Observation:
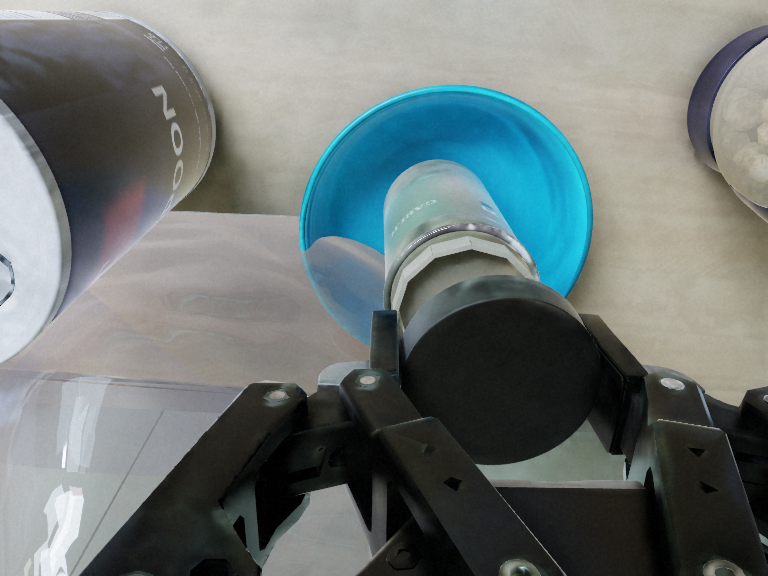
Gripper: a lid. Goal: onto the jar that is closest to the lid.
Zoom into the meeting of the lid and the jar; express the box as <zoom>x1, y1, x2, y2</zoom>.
<zoom>270, 210, 570, 510</zoom>
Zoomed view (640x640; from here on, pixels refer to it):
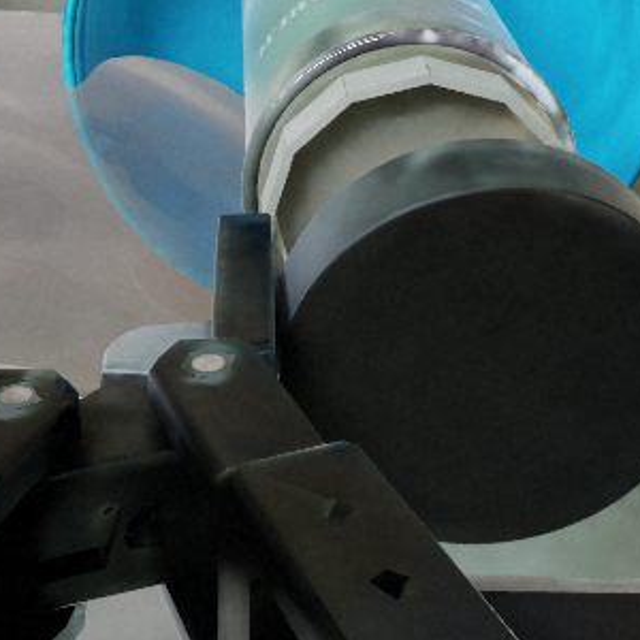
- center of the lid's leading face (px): (473, 321)

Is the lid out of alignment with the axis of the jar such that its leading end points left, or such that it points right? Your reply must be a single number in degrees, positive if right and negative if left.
0
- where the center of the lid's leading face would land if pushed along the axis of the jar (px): (442, 229)
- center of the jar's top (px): (419, 221)
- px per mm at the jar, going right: 7.2
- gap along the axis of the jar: 24 mm
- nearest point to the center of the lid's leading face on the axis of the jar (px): (447, 311)
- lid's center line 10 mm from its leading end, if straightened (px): (488, 367)
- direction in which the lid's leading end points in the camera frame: [-0.01, -0.43, 0.90]
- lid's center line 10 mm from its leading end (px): (488, 367)

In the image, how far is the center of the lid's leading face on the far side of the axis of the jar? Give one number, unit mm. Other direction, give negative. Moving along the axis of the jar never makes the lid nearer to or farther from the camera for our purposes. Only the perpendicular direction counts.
2

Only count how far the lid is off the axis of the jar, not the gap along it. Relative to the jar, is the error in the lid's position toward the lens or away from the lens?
Away from the lens
